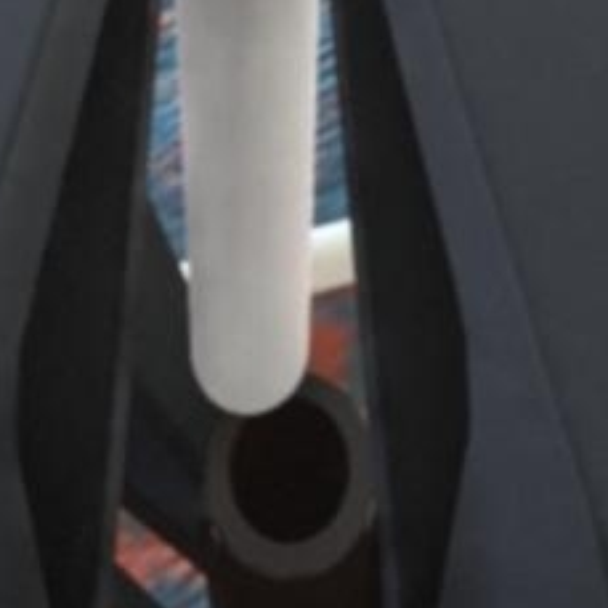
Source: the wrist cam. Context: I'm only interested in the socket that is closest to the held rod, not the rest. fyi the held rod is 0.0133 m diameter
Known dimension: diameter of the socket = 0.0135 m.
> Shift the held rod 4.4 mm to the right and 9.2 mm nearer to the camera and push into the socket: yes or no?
Yes. It's already straight, so go ahead.

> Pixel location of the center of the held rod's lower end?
(250, 346)

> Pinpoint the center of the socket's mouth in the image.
(289, 467)

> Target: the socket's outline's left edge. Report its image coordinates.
(228, 469)

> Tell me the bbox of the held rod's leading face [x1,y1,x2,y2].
[192, 284, 307, 413]

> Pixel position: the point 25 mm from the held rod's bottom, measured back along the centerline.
(248, 220)

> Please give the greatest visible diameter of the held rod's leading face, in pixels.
130 px

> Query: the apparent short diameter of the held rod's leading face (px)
115 px

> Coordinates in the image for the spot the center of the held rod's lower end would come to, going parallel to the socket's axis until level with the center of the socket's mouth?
(250, 373)

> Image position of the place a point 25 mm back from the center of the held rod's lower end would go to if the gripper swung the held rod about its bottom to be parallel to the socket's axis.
(247, 227)
